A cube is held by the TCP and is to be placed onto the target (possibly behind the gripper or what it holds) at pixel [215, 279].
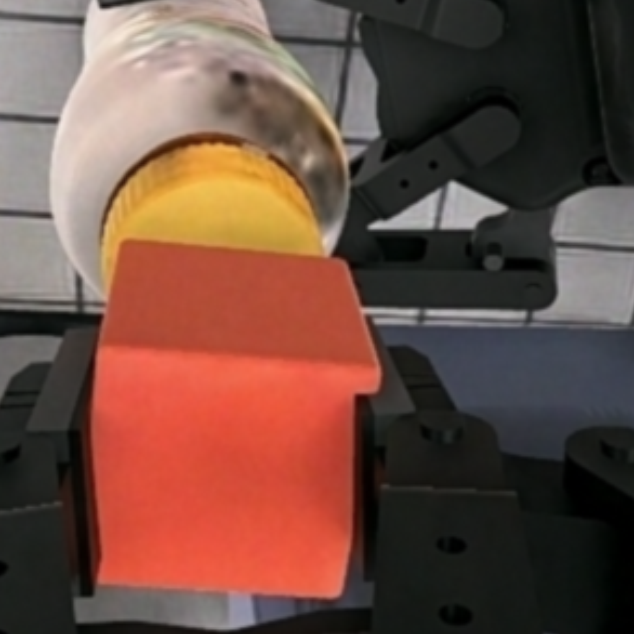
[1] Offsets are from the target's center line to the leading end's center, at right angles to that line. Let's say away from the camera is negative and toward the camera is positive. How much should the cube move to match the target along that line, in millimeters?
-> +5.2 mm

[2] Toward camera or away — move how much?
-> 5.2 mm toward the camera.

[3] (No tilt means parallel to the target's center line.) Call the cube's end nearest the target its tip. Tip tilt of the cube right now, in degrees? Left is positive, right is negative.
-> -3.2°

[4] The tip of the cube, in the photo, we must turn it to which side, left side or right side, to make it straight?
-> left
